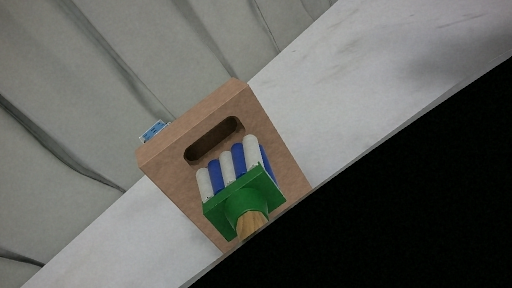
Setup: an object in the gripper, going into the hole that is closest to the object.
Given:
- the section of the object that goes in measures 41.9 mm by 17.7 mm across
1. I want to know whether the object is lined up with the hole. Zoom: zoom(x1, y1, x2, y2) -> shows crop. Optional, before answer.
zoom(150, 80, 340, 270)
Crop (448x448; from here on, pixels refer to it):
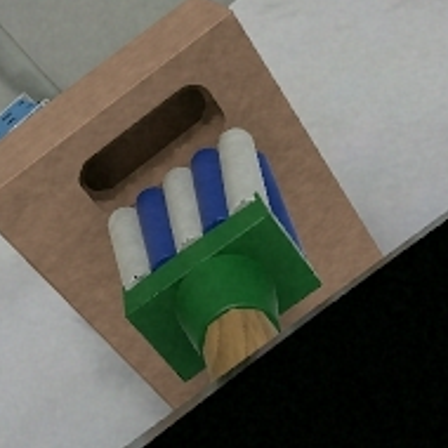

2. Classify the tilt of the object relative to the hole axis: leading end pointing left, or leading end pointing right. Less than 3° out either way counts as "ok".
Right

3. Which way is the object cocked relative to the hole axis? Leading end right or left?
Right

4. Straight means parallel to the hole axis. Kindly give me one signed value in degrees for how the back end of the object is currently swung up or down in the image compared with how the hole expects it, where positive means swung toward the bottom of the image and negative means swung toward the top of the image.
-2°

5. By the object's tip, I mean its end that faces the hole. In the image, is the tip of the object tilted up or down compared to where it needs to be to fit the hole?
down

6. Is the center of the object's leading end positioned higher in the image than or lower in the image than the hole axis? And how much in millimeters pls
Lower, 2 mm

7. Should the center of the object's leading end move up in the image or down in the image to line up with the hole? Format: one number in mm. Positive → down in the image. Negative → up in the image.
-2

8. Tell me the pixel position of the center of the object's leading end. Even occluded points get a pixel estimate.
(188, 193)

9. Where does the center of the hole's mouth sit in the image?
(154, 149)

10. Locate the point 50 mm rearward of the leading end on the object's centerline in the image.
(223, 292)

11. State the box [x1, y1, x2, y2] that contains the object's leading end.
[100, 120, 274, 264]

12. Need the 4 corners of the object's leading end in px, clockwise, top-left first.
(100, 219), (239, 120), (274, 167), (139, 264)

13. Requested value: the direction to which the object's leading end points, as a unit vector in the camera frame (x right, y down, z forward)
[-0.20, -0.32, 0.93]

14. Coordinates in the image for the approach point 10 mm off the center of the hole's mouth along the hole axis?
(165, 161)

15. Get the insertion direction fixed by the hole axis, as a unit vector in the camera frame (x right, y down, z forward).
[-0.40, -0.34, 0.85]

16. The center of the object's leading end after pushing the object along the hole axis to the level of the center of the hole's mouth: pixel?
(157, 157)

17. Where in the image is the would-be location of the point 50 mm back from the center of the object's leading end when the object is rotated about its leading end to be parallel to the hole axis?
(273, 293)
